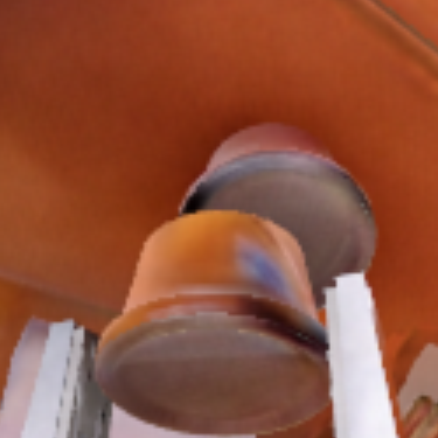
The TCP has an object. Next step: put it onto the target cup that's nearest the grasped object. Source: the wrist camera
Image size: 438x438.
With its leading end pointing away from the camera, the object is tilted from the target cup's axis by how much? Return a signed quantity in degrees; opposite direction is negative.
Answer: -17
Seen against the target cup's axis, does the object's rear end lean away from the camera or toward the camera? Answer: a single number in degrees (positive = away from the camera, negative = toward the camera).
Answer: 17
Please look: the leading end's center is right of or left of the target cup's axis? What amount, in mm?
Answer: Left, 10 mm
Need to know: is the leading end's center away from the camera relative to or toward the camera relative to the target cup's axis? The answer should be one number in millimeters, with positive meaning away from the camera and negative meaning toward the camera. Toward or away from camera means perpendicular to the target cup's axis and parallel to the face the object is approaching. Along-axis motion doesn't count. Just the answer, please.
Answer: -6
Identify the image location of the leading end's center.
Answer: (222, 258)
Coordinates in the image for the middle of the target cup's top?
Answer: (275, 245)
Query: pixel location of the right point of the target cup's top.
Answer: (377, 243)
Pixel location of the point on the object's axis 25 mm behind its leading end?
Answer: (218, 381)
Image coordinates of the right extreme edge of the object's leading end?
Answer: (303, 258)
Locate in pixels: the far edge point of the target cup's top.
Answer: (275, 323)
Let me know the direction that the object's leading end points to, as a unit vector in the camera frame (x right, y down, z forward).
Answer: [0.03, -0.72, 0.69]
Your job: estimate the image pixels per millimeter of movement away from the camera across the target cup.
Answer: 4.0
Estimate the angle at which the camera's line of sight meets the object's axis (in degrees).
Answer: 54°
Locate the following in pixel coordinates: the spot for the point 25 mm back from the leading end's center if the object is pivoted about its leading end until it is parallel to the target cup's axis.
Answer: (219, 352)
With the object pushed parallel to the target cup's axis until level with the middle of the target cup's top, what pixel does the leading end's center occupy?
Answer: (223, 221)
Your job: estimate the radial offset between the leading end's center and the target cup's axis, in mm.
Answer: 12 mm
